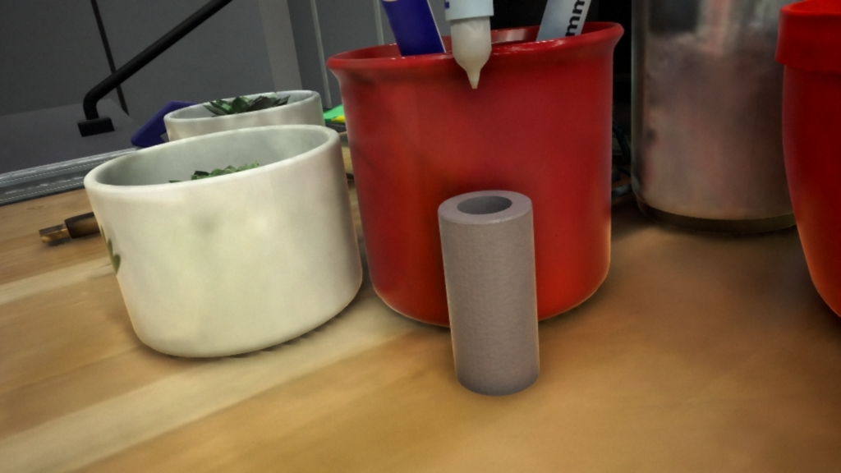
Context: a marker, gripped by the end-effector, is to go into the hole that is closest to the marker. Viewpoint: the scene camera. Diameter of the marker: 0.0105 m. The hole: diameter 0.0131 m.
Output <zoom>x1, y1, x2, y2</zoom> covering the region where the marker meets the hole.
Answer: <zoom>300, 0, 660, 360</zoom>
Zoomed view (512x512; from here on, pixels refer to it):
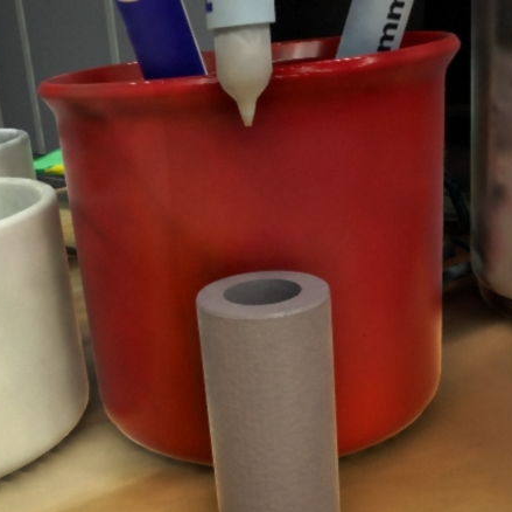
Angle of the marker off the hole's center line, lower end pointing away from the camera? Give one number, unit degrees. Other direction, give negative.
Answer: -2
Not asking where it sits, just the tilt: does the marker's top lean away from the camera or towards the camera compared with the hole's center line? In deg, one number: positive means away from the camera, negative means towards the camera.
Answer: 2
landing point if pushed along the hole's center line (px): (260, 283)
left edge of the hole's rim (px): (222, 294)
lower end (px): (248, 125)
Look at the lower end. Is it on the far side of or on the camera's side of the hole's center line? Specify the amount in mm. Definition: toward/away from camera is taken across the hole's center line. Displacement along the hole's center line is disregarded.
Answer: 4.1 mm to the far side
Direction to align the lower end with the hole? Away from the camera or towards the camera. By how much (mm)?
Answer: 4.1 mm towards
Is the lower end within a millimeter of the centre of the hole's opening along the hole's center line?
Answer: no
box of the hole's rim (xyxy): [223, 278, 301, 305]
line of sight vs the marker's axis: 85 degrees
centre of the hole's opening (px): (262, 291)
